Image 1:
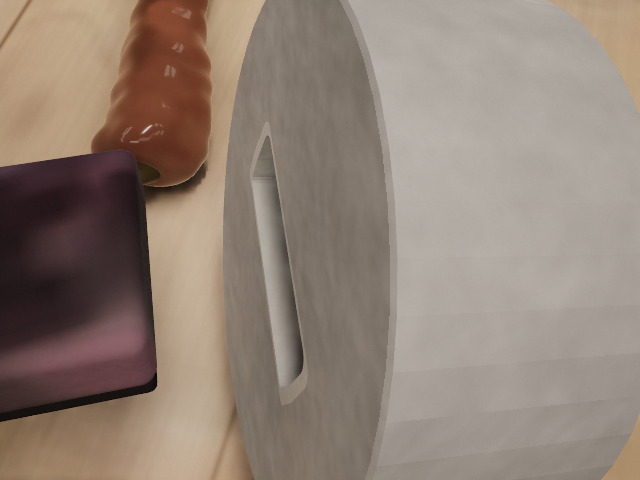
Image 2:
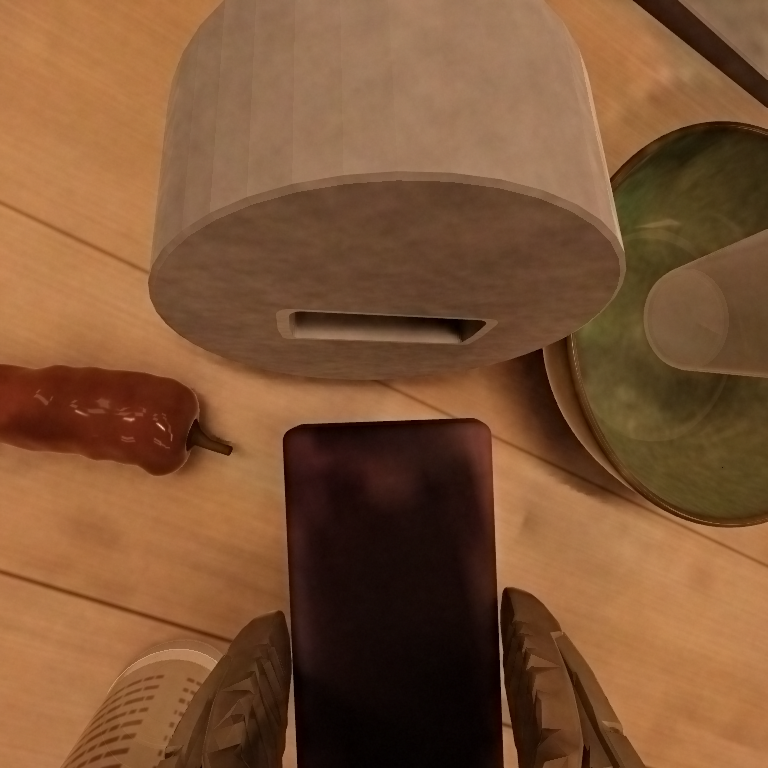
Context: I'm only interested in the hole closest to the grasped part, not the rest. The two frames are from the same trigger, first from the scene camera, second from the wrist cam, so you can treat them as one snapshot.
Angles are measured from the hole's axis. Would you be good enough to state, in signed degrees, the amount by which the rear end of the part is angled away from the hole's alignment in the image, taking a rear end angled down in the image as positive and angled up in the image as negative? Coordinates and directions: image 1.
+9°

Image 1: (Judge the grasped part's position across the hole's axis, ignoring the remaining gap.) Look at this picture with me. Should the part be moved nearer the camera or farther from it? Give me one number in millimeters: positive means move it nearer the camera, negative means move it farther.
+2 mm

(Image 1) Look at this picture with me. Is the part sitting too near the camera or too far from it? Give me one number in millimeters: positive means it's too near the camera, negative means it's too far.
-2 mm

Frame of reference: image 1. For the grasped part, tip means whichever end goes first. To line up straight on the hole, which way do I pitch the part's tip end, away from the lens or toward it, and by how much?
Away from the lens, 11°
